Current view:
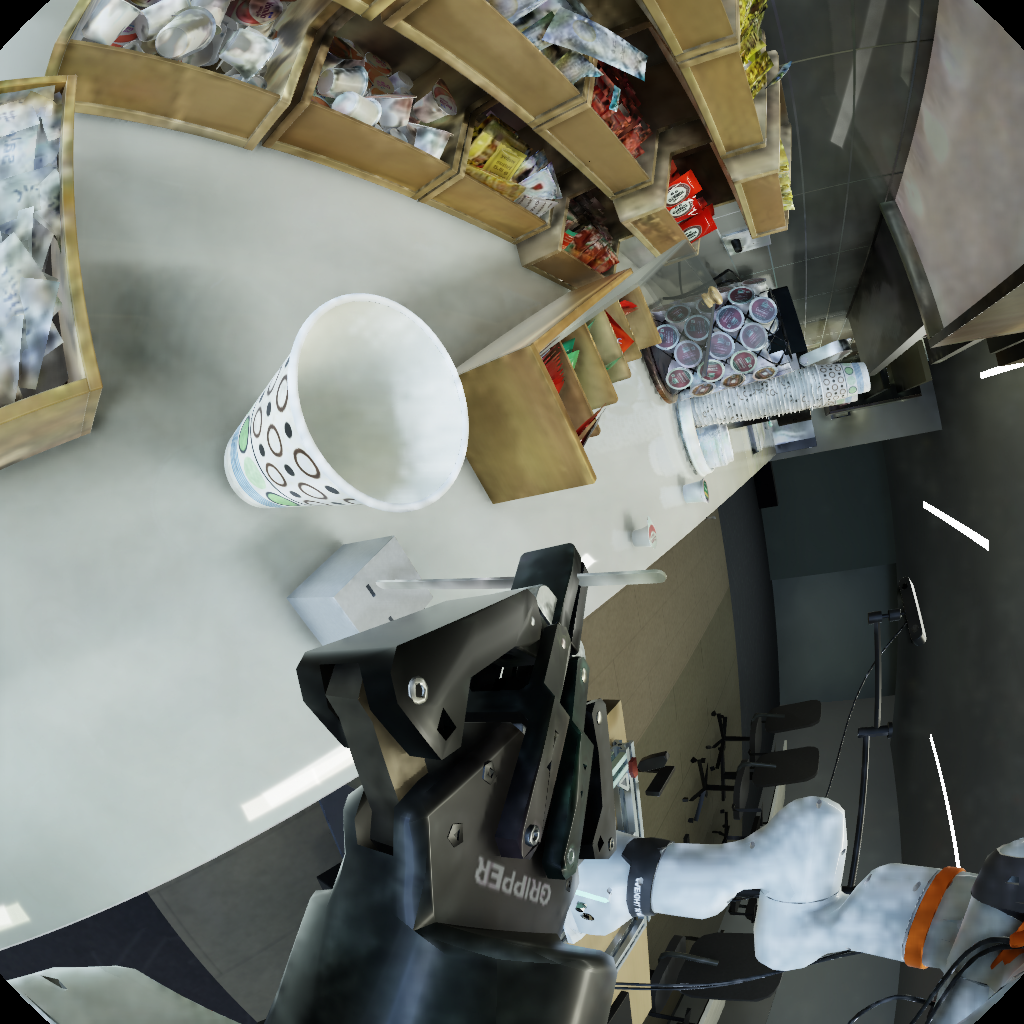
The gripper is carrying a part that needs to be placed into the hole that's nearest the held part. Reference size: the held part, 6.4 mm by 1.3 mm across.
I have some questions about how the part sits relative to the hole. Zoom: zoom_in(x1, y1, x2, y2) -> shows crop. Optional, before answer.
zoom_in(340, 530, 440, 630)
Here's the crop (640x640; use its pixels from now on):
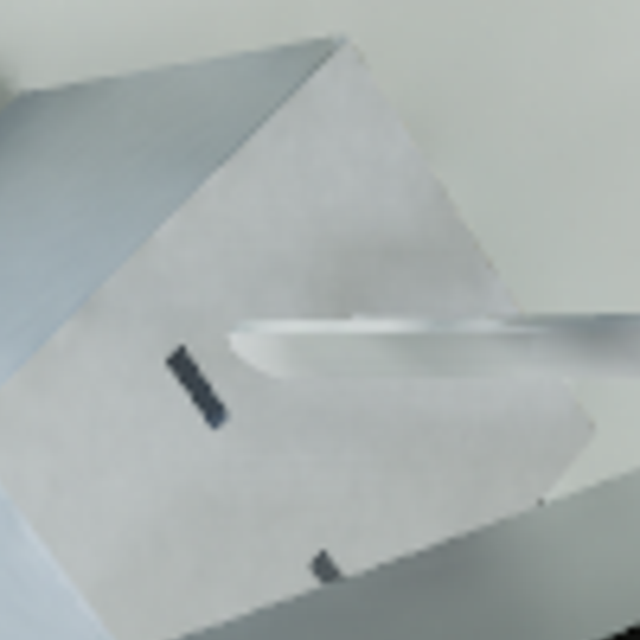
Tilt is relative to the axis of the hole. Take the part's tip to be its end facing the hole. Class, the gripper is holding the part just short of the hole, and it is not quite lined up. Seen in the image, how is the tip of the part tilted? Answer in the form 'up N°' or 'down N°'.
up 2°
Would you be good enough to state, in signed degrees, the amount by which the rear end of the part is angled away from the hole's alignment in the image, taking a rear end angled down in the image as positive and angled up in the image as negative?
+2°
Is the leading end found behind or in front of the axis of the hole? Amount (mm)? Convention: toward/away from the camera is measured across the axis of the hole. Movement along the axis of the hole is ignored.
Behind, 0.3 mm
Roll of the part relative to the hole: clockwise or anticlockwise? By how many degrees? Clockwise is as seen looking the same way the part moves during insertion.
Anticlockwise, 16 degrees
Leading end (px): (243, 350)
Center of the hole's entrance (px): (198, 388)
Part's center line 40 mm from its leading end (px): (612, 347)
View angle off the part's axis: 38 degrees
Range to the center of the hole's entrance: 24.0 cm
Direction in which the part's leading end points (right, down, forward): [-0.81, 0.11, 0.57]
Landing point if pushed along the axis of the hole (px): (198, 353)
